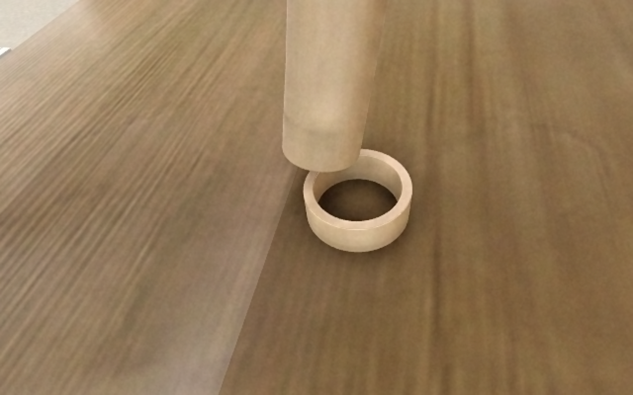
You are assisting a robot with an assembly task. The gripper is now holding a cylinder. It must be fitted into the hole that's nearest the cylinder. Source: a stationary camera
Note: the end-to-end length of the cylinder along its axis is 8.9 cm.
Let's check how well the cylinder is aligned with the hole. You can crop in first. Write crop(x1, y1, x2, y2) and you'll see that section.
crop(90, 0, 420, 330)
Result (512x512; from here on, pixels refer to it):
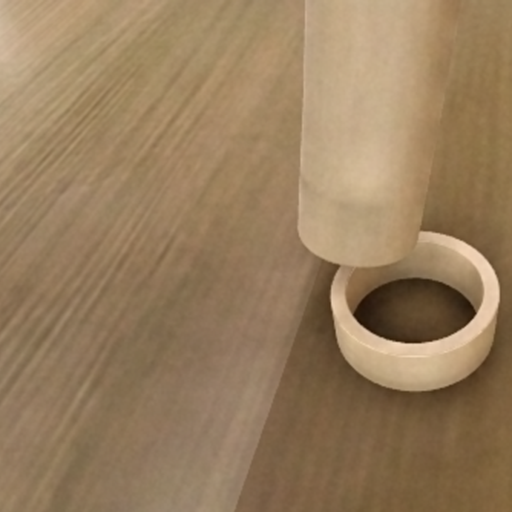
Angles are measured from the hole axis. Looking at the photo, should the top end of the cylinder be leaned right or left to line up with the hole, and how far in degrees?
Left, 9°
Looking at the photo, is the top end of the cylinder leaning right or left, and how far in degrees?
Right, 9°
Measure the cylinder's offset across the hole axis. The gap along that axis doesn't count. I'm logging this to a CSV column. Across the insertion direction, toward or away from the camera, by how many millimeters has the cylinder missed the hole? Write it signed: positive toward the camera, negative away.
-13.1
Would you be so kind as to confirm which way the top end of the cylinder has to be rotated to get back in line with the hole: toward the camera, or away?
Toward
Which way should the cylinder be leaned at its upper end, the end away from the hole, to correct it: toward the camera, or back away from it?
Toward the camera
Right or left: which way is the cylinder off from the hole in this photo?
It's off to the left.
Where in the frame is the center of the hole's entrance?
[413, 288]
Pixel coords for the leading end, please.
[358, 233]
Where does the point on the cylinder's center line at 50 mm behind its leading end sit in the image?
[378, 18]
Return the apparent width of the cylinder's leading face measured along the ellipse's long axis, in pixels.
120 px
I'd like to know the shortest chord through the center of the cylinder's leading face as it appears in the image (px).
67 px
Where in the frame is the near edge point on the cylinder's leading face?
[359, 270]
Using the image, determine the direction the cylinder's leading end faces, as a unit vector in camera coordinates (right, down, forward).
[-0.07, 0.75, 0.66]
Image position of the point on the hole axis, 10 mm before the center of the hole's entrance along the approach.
[413, 259]
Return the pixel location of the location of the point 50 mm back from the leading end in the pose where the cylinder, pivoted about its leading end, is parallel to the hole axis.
[338, 34]
